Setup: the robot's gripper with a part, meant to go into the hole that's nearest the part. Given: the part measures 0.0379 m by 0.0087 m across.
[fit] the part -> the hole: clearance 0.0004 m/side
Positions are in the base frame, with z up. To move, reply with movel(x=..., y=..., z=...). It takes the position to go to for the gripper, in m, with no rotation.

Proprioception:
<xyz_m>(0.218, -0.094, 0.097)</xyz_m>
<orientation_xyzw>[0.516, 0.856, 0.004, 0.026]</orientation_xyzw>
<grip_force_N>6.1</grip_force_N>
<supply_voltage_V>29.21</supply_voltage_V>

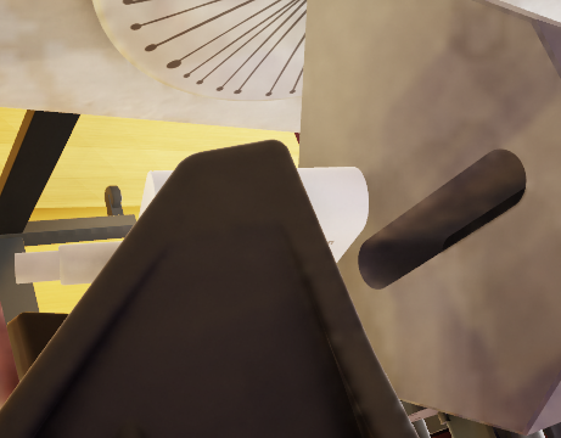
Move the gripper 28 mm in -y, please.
movel(x=0.218, y=-0.122, z=0.097)
